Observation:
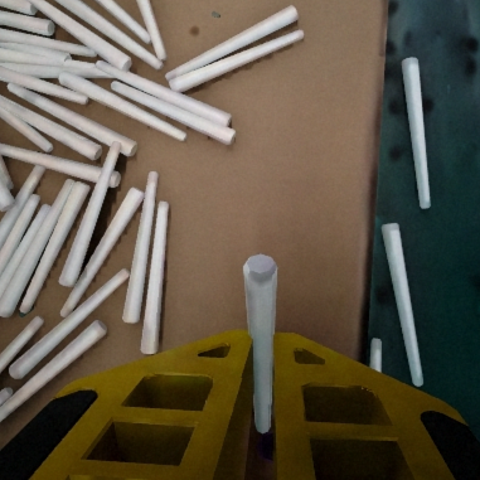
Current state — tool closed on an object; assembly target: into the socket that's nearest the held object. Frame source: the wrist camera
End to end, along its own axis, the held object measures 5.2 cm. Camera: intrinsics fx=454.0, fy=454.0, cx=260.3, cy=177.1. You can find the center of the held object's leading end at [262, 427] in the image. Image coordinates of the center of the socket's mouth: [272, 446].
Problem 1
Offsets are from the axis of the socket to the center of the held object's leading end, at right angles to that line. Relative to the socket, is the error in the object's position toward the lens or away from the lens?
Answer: Away from the lens
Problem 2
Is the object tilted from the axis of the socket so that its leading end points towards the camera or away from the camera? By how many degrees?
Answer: 5° away
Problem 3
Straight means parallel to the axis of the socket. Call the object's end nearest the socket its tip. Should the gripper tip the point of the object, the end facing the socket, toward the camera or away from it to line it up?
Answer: Toward the camera
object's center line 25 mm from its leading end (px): [262, 360]
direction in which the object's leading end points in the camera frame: [0.01, 0.84, 0.54]
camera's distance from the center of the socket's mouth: 11.9 cm
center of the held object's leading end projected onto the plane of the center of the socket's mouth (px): [263, 430]
